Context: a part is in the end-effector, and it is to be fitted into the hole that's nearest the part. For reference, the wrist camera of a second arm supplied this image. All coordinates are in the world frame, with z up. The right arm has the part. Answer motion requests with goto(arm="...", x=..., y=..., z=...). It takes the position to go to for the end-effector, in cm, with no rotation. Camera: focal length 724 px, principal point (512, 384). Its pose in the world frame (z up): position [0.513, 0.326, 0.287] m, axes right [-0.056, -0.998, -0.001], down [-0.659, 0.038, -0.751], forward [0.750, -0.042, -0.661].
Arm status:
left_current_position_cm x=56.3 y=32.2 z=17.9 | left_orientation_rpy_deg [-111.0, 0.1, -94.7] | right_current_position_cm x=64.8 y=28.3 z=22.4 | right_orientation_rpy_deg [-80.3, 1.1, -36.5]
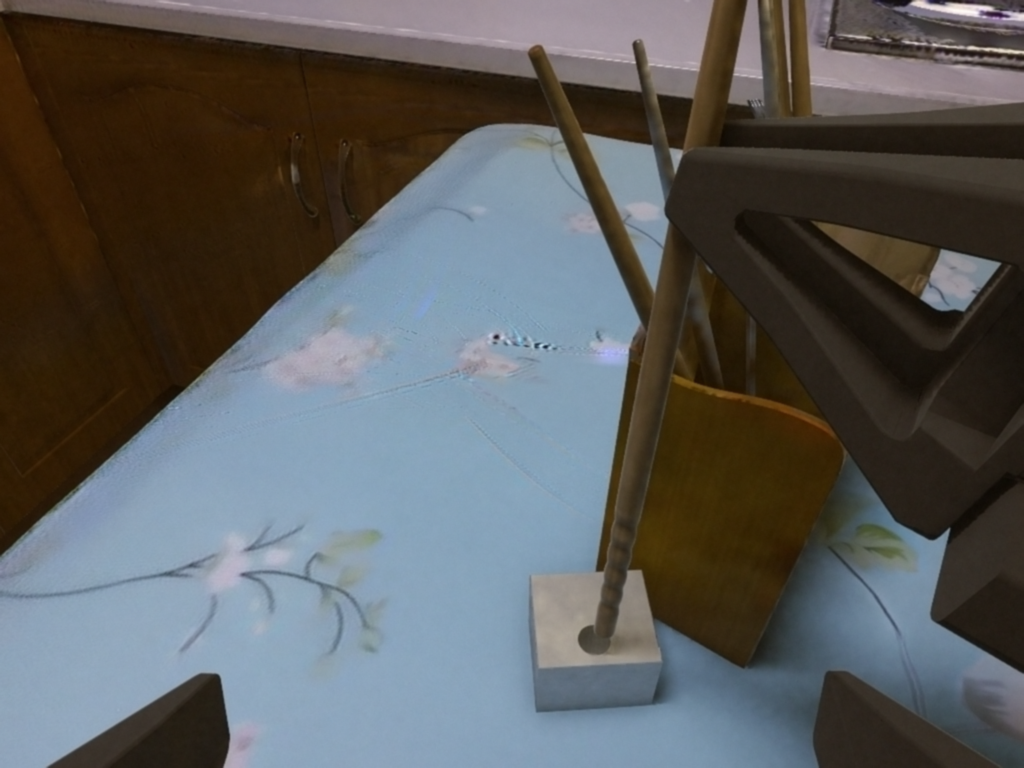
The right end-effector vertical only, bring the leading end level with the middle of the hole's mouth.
goto(arm="right", x=64.8, y=28.3, z=21.2)
